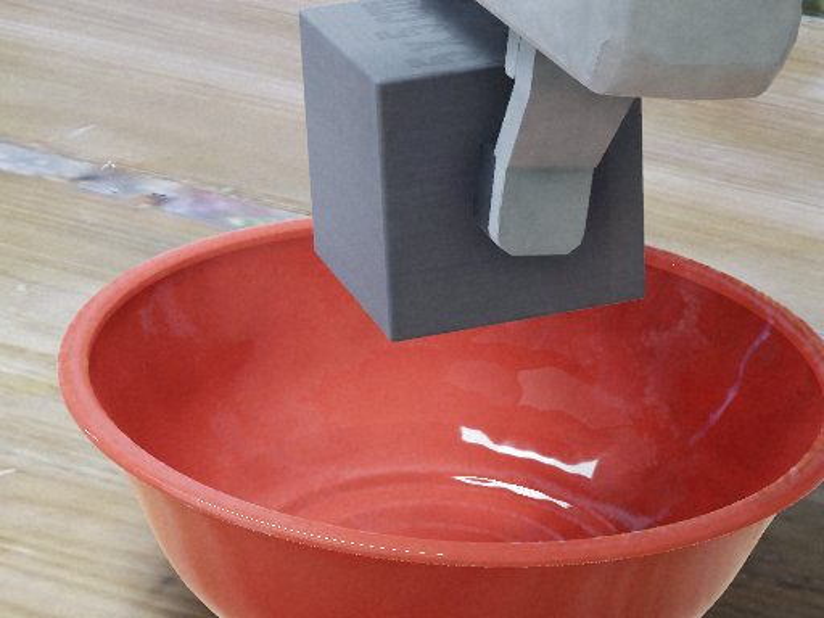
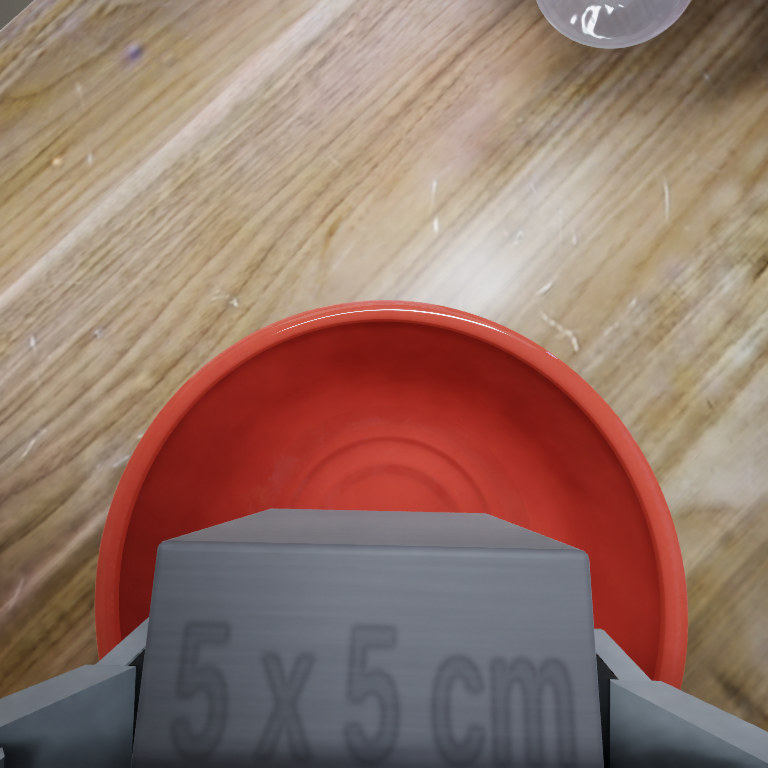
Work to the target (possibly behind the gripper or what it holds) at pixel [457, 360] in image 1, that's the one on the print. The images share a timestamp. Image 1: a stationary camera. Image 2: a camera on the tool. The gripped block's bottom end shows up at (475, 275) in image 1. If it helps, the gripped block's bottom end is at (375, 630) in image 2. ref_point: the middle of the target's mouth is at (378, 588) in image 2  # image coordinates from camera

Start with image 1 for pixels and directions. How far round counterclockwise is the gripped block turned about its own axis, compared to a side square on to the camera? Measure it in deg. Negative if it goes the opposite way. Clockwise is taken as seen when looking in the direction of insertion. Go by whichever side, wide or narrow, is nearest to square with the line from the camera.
18
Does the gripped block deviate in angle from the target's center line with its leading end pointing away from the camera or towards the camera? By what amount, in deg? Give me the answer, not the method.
1 deg towards
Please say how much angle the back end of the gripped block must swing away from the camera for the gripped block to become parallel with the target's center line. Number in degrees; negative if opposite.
-1
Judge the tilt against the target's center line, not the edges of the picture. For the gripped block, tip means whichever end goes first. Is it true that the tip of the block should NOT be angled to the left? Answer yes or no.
no
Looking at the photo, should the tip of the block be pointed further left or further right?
It should be pointed further left.
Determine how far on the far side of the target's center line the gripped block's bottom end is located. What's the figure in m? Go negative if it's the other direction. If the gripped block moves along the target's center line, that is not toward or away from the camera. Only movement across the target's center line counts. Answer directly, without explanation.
0.0019
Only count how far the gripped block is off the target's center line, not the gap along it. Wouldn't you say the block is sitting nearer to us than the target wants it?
No
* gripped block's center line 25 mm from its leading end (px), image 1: (470, 160)
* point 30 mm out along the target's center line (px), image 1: (466, 226)
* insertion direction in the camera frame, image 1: [-0.05, 0.91, 0.41]
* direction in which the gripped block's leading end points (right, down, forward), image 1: [0.05, 0.92, 0.38]
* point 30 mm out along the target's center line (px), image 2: (367, 640)
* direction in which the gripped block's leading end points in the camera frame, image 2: [0.00, 0.20, 0.98]
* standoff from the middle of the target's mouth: 0.0184 m
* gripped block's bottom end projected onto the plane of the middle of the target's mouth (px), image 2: (381, 600)
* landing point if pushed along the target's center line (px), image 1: (470, 357)
